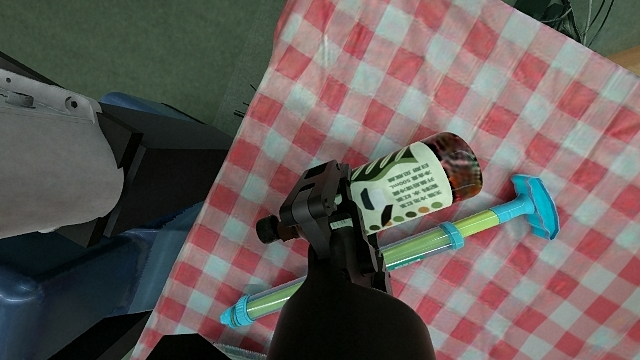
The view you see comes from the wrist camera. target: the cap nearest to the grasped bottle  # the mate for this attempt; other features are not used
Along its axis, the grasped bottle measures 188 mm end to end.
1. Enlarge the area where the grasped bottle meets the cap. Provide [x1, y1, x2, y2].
[240, 180, 340, 280]
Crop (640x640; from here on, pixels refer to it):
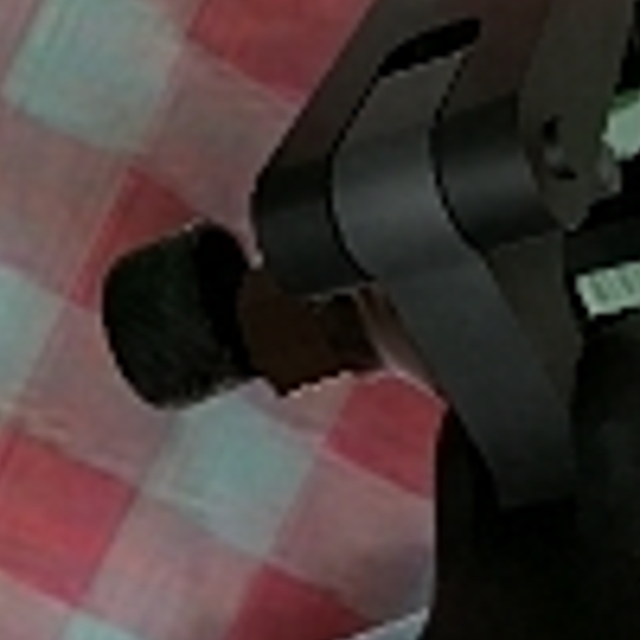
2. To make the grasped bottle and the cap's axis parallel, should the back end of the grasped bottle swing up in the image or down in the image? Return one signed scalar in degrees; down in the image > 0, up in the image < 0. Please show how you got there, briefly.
Leading end at [272, 332]
10 mm back along its center line: [323, 312]
If it were straight, that would be at [324, 310]
The difference has a component of 1.4 px down in the image
At about 5.97 px/mm, that's 1.4 / 5.97 = 0.2 mm
Its back end leans asin(0.2 / 10) = 1° that way, so its leading end points up in the image
Final answer: -1
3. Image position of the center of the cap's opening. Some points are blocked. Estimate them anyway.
[233, 296]
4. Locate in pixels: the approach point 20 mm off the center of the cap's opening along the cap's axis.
[337, 251]
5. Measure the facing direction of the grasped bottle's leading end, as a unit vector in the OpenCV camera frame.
[-0.90, 0.39, 0.18]
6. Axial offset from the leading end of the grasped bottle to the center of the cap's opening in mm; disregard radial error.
3.2 mm
